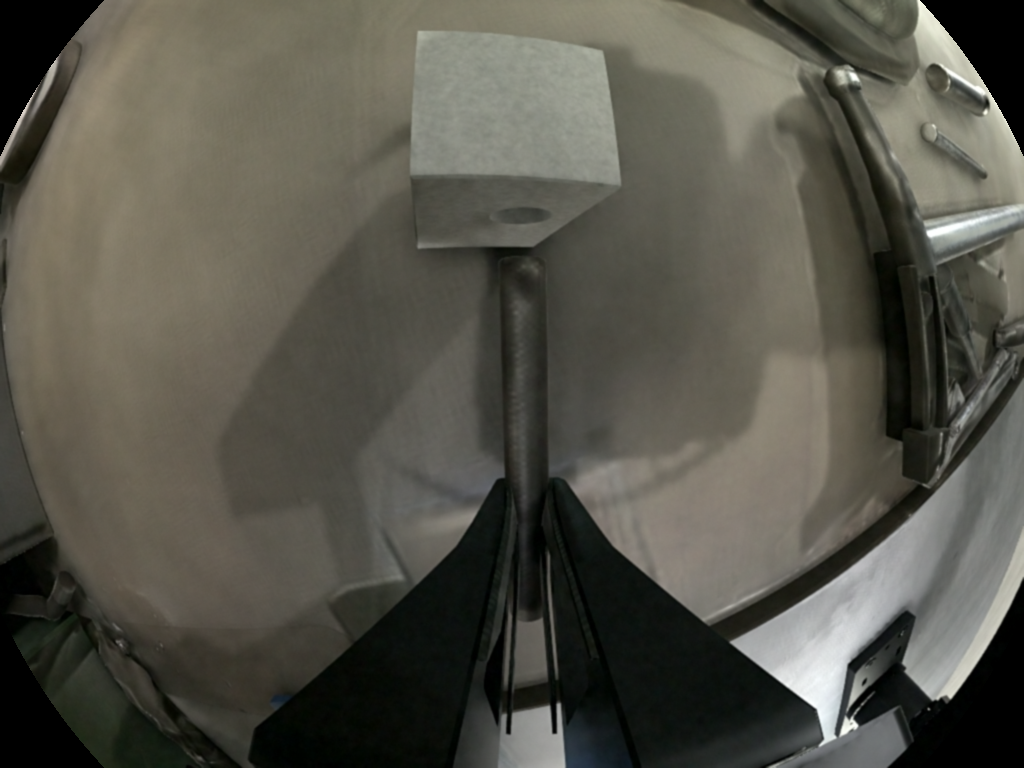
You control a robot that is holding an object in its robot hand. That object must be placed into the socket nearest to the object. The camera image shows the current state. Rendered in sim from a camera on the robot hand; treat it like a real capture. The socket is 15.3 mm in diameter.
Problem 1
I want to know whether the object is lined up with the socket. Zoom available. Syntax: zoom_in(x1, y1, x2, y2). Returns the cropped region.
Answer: zoom_in(400, 160, 680, 440)
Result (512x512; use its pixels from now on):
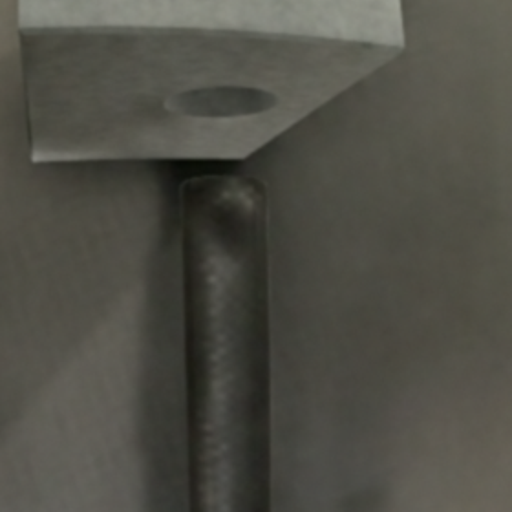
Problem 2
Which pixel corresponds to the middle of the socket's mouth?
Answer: [221, 103]
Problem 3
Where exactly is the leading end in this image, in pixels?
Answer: [223, 181]
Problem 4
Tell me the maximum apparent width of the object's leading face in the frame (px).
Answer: 87 px
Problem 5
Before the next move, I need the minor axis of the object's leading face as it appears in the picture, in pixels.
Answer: 14 px
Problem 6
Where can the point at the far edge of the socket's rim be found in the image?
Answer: [221, 117]
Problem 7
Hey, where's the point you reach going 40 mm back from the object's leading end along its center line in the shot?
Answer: [230, 493]
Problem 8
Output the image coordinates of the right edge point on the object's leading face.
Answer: [266, 180]
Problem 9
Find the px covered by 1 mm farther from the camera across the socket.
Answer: 2.0
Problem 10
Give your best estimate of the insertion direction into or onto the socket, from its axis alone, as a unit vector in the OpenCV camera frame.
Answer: [-0.04, -0.99, -0.16]
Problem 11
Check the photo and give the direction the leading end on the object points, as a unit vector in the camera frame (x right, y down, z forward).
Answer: [-0.03, -0.99, -0.15]
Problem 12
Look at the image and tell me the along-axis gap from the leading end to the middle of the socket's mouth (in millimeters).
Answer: 11.5 mm
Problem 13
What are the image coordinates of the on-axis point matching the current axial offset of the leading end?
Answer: [224, 186]
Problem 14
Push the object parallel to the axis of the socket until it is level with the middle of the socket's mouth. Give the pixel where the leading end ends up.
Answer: [219, 94]
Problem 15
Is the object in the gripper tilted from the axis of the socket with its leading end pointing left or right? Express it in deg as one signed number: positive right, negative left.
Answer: 1
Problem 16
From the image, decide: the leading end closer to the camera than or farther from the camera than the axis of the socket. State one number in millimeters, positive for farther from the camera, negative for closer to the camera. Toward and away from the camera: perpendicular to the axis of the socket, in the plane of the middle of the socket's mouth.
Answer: -4.3
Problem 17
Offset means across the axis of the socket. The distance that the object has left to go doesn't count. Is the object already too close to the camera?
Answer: Yes
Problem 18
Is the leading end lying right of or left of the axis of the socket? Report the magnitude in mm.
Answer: Left, 0.2 mm
